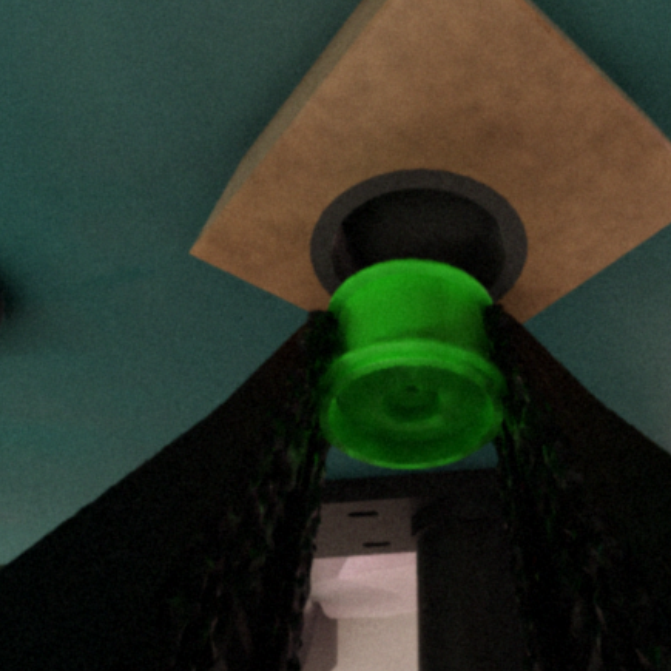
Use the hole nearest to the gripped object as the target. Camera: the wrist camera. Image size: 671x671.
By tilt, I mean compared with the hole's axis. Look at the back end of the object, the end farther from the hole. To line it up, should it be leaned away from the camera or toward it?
Away
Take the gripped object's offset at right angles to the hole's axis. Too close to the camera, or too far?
Too far.
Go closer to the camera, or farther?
Closer.
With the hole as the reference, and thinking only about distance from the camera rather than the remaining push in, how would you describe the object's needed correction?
Closer to the camera
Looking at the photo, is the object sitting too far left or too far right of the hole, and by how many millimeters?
Too far left, 2 mm
